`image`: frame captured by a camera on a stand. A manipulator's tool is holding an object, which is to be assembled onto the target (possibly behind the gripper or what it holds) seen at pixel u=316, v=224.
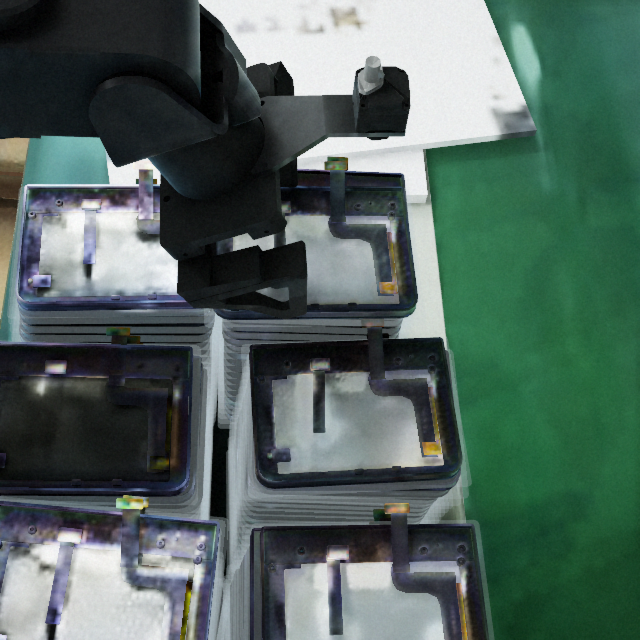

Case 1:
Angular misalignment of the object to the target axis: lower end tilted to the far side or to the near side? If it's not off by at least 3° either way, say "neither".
neither
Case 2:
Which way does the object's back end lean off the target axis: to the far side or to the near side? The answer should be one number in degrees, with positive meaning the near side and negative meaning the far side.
1
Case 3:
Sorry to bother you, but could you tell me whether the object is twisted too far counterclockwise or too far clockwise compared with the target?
Counterclockwise
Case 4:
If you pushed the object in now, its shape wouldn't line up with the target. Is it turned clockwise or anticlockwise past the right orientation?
It's turned anticlockwise past it.
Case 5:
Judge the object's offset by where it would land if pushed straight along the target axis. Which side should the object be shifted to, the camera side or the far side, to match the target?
The far side, 33.7 mm.
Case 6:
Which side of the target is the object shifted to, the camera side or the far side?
The camera side, 33.7 mm.
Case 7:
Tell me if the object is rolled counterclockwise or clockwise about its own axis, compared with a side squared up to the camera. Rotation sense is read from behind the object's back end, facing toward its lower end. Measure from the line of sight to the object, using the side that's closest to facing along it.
counterclockwise
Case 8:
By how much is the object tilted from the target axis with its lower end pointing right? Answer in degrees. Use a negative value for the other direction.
1
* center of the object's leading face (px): (311, 254)
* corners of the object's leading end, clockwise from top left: (202, 187), (408, 187), (426, 325), (204, 328)
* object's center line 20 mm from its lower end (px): (314, 235)
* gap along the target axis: 15.1 mm
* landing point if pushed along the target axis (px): (309, 268)
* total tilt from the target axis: 1°
